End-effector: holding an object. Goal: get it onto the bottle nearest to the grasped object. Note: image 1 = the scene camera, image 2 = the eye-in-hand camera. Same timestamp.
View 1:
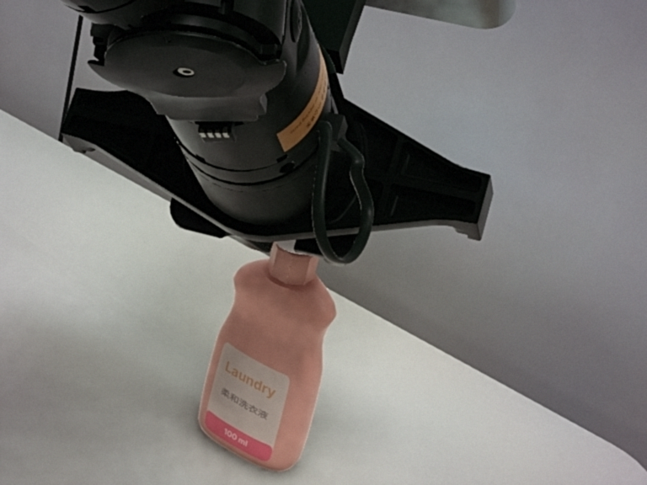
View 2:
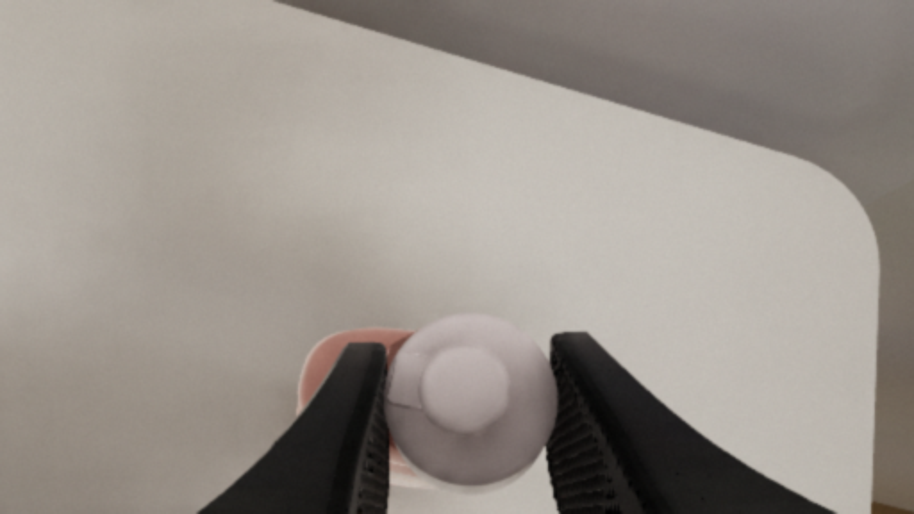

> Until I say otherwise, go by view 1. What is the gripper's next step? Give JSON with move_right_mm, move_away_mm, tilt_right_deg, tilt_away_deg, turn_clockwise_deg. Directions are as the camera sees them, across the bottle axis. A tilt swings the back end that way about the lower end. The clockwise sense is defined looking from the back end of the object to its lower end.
{"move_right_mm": -2.6, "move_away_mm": 7.1, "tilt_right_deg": 8, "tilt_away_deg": -7, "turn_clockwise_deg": 0}
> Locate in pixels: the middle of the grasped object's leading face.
(304, 243)
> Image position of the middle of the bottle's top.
(297, 245)
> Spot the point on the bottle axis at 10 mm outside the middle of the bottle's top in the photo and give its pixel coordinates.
(302, 225)
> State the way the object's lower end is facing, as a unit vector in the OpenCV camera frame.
[-0.08, 0.91, 0.40]
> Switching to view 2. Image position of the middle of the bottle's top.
(438, 380)
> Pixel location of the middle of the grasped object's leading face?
(469, 414)
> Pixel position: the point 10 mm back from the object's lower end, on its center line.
(470, 400)
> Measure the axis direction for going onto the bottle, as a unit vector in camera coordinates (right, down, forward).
[-0.17, 0.31, 0.94]
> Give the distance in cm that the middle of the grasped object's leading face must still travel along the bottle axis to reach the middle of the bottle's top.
0.6 cm
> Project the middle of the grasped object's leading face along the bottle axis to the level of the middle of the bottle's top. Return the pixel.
(462, 418)
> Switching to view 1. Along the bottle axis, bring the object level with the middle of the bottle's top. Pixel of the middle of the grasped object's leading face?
(301, 255)
